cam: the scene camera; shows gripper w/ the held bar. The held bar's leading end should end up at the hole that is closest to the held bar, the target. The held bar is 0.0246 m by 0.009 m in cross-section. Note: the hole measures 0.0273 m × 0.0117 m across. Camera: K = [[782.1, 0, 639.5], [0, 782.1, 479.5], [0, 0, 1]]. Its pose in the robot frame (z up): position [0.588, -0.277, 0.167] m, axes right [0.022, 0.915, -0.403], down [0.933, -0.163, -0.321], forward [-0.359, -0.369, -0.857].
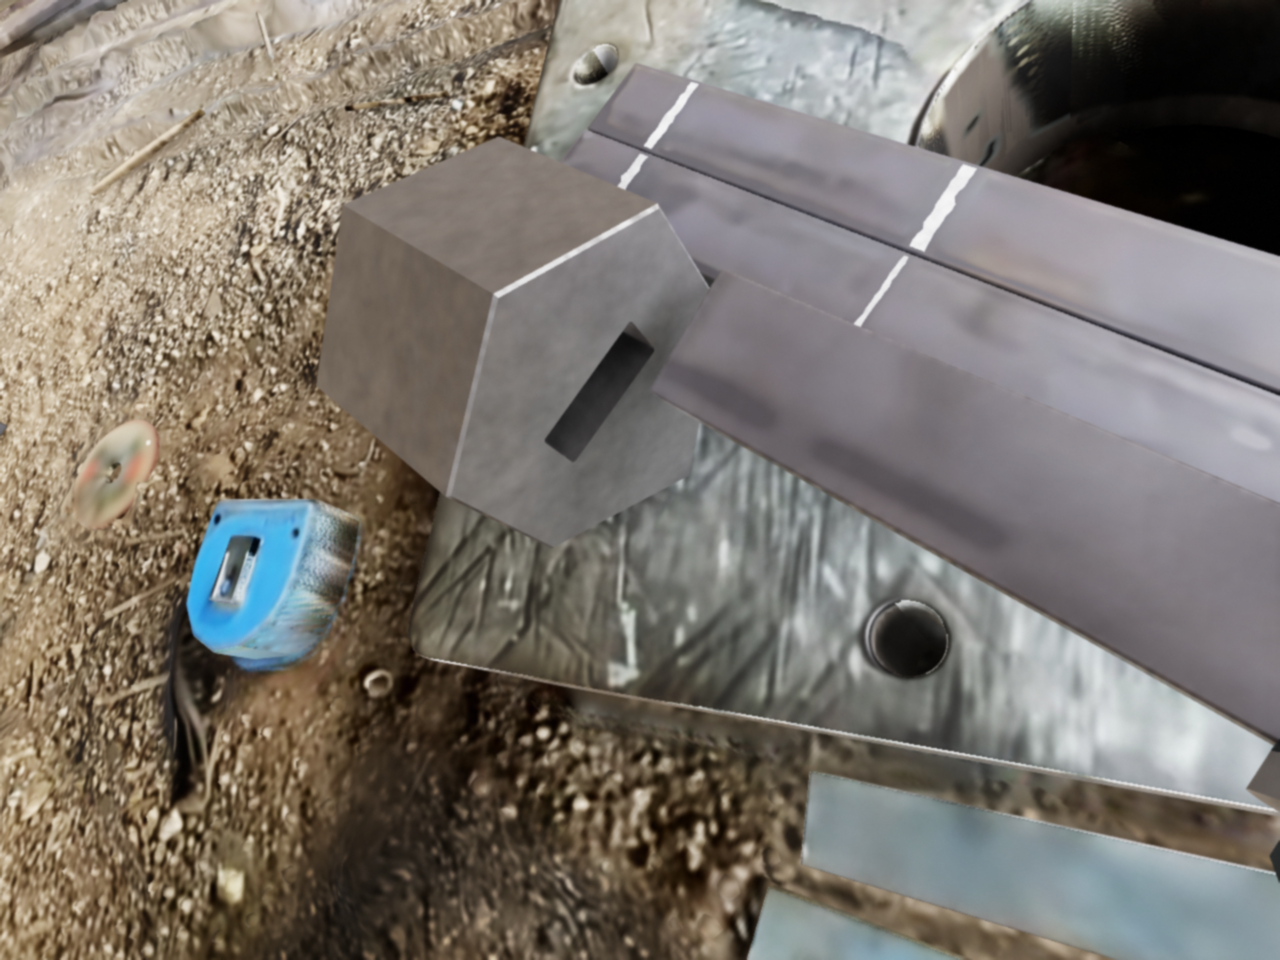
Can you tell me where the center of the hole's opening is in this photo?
(601, 393)

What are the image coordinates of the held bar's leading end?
(694, 338)

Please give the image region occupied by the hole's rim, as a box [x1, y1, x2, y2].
[543, 320, 655, 463]

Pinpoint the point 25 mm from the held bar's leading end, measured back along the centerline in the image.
(811, 396)

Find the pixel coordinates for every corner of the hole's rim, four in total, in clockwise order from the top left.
(630, 320), (655, 349), (573, 463), (543, 441)

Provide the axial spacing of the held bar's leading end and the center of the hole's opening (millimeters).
11.7

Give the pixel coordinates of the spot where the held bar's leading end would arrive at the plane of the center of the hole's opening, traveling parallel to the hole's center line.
(647, 314)

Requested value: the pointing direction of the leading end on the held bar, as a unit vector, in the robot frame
[-0.64, -0.77, -0.01]

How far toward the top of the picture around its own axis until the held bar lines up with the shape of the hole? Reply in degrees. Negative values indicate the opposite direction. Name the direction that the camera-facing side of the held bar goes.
7

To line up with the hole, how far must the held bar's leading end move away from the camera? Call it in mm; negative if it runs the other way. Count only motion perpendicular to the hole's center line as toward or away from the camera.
-0.4

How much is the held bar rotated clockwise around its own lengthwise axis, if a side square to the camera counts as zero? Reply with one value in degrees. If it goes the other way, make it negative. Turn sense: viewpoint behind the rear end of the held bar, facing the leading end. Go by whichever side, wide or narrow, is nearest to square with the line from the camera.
9

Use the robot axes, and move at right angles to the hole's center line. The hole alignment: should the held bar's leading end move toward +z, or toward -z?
-z

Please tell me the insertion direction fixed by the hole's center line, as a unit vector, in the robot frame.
[-0.65, -0.76, 0.00]

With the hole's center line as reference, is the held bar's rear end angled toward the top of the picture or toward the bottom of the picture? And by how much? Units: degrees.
1° up

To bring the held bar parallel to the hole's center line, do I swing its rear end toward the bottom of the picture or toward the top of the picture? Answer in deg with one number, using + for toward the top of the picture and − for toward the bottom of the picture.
-1

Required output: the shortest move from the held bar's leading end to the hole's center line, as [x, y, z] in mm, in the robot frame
[12.8, -11.0, -2.8]
